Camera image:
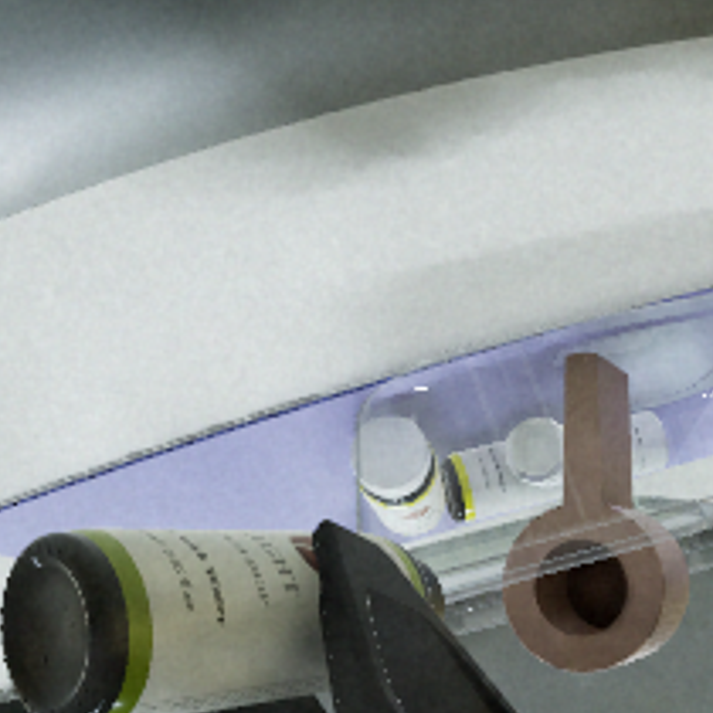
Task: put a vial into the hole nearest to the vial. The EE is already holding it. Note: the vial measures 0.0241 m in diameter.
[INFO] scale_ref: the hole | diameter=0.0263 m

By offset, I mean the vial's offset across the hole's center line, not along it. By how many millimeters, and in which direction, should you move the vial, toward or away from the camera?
5 mm away from the camera
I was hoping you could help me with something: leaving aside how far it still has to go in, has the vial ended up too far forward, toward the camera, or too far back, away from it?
forward
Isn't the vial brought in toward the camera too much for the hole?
Yes
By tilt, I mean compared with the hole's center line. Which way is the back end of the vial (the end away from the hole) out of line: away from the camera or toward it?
Away from the camera
